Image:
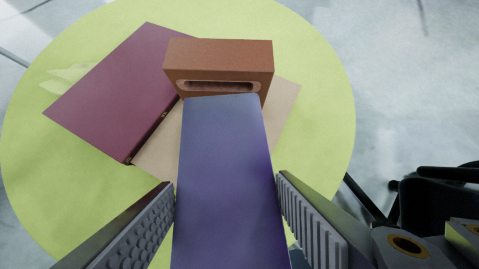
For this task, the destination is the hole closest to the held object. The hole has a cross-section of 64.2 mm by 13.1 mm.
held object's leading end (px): [221, 97]
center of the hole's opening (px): [219, 86]
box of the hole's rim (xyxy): [182, 80, 253, 91]
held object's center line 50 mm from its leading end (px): [225, 153]
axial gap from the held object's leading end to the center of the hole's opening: 16.7 mm
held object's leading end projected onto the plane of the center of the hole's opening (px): [222, 81]
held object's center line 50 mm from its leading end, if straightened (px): [217, 155]

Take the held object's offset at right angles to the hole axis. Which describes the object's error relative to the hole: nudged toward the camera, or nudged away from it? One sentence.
It's nudged toward the camera.

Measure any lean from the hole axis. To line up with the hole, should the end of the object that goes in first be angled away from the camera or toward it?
toward

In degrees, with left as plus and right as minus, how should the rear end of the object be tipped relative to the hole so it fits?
+6°

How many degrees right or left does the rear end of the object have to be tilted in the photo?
6° left.
